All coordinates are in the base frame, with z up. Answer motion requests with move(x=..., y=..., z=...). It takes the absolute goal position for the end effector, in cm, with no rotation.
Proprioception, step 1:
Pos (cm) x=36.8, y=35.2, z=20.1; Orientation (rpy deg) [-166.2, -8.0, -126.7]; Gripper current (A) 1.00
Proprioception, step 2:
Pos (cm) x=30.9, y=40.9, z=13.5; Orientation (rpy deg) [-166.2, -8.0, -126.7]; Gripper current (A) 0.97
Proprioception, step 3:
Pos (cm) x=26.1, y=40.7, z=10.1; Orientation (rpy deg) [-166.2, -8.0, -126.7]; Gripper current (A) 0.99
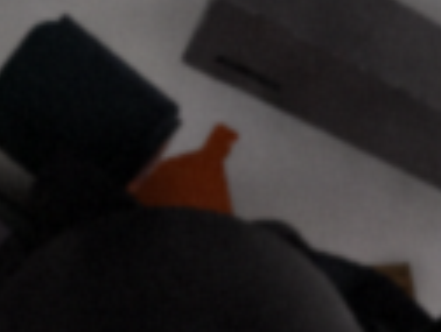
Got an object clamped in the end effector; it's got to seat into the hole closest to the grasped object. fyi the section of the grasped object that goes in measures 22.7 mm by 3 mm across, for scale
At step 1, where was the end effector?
x=36.8, y=35.2, z=20.1
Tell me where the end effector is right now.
x=26.1, y=40.7, z=10.1
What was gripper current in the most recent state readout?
0.99 A
